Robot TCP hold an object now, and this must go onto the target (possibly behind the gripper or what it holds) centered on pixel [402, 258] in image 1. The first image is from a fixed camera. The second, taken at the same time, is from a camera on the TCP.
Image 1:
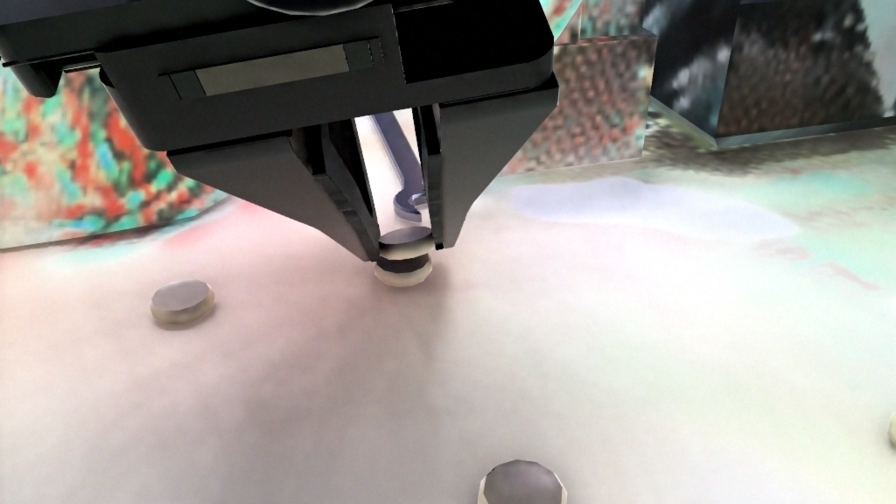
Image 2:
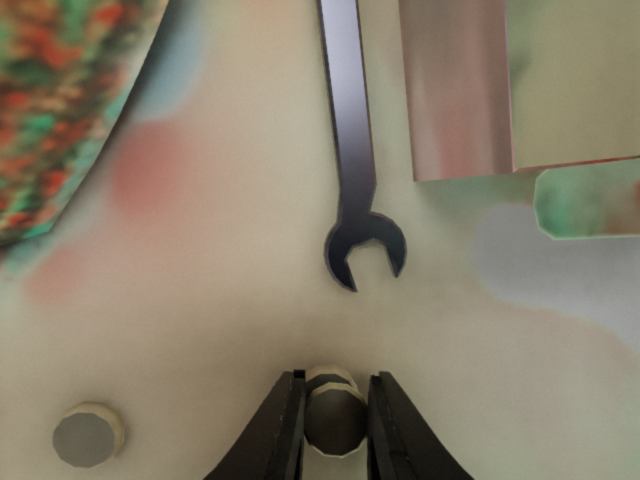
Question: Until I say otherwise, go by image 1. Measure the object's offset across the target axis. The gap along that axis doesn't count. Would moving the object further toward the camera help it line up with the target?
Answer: No
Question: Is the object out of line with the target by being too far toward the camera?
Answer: Yes
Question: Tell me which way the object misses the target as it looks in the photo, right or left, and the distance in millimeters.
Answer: Right, 1.7 millimeters
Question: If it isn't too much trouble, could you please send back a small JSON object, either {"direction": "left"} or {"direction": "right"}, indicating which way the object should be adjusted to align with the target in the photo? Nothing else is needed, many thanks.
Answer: {"direction": "left"}
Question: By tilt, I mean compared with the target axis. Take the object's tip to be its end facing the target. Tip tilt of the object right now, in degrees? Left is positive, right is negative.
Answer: -7°
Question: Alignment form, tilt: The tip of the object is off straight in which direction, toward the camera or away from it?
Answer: The tip is off straight by 14° toward the camera.
